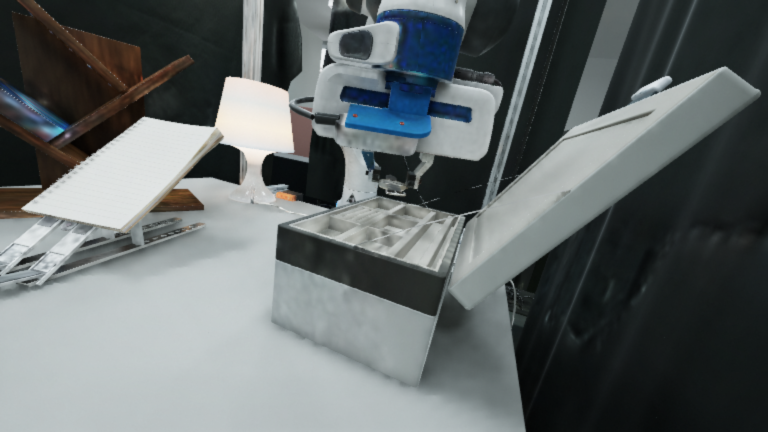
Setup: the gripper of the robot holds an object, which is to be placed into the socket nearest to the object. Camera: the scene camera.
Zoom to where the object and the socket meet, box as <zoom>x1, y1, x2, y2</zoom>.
<zoom>310, 130, 450, 270</zoom>
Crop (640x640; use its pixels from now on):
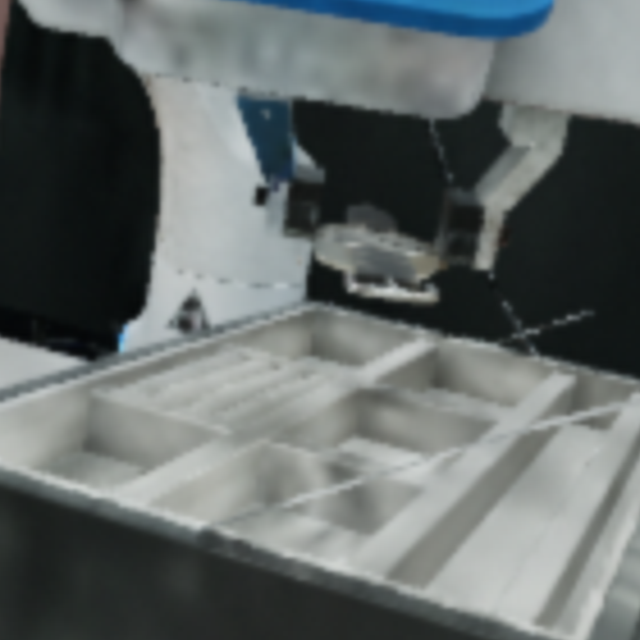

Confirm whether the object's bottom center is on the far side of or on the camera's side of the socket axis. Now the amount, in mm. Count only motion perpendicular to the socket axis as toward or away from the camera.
Can't tell exactly from this view: probably between 7.0 mm to the camera's side and 13.0 mm to the far side. I'd look again from closer, or from another side.
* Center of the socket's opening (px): (396, 424)
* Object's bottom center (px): (373, 266)
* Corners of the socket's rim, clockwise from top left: (275, 430), (363, 384), (500, 419), (438, 476)
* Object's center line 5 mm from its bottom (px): (376, 248)
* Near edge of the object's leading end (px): (370, 277)
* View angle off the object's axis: 80°
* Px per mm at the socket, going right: 3.6
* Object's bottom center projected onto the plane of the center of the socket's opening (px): (347, 408)
